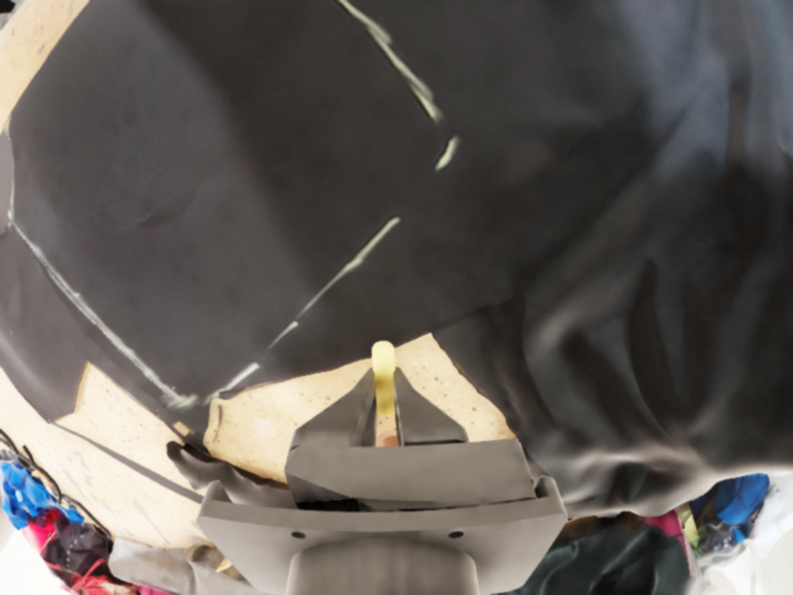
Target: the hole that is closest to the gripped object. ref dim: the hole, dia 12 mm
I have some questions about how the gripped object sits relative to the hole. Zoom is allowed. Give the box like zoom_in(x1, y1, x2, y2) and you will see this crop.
zoom_in(320, 320, 470, 470)
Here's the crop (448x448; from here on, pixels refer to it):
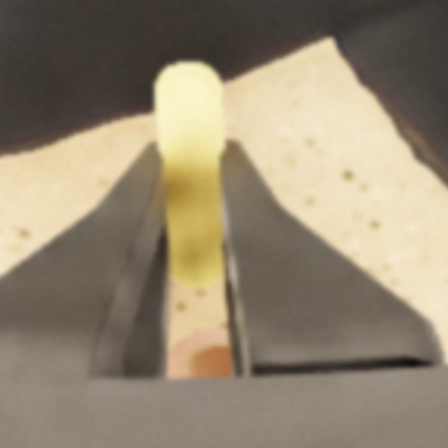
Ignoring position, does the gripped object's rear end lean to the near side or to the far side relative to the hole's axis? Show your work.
If it were straight, the gripped object would be seen about 47° from end-on
It's seen about 56° from end-on
Its rear end leans 56 - 47 = 9° to the far side, so its leading end points to the near side
So: far side
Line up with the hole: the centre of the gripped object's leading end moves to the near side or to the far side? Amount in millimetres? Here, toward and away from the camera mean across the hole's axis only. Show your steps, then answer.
Leading end at (199, 280), hole at (219, 369)
Gap along the axis ≈ 24.6 mm
Pushed straight in, it lands at (206, 376)
Its miss has a component of 6.2 px to the near side
Scale that way ≈ 3.97 px/mm
Offset = 6.2 / 3.97 = 1.6 mm
So: 1.6 mm to the far side
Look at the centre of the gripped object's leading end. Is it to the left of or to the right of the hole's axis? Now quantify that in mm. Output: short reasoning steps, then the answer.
Leading end at (199, 280), hole at (219, 369)
Gap along the axis ≈ 24.6 mm
Pushed straight in, it lands at (206, 376)
Its miss has a component of 13.1 px left
Scale that way ≈ 5.48 px/mm
Offset = 13.1 / 5.48 = 2.4 mm
So: 2.4 mm left
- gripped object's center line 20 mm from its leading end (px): (193, 177)
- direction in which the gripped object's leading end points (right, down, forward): [0.04, 0.96, 0.27]
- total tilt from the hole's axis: 9°
